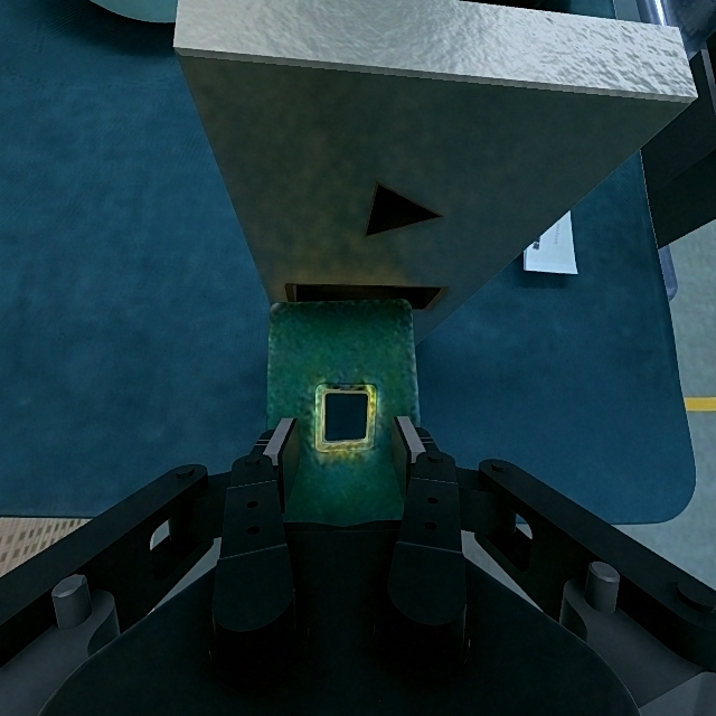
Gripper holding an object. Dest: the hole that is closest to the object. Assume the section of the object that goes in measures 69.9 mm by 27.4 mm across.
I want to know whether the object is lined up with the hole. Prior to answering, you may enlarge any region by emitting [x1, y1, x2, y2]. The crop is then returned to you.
[190, 170, 590, 570]
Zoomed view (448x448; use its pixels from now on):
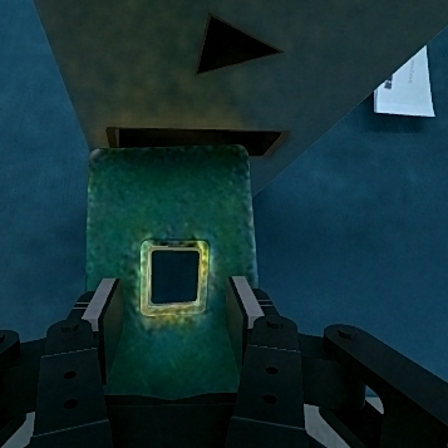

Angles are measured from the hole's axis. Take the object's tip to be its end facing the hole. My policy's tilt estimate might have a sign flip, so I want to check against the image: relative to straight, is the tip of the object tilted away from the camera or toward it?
The tip is tilted toward the camera.

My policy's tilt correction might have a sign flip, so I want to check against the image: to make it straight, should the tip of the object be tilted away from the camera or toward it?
The tip should be tilted away from the camera.

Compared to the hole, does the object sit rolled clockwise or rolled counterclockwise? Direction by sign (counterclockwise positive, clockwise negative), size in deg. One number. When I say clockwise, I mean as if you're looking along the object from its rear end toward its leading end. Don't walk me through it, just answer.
+5
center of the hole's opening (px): [196, 143]
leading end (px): [169, 154]
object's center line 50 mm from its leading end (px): [172, 262]
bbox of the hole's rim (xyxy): [114, 128, 282, 156]
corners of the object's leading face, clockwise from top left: [92, 146], [245, 142], [236, 160], [104, 164]
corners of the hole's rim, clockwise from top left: [114, 128], [282, 132], [262, 156], [118, 154]
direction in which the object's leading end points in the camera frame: [-0.03, -0.99, 0.16]
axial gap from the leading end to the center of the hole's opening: 4 mm
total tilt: 3 degrees
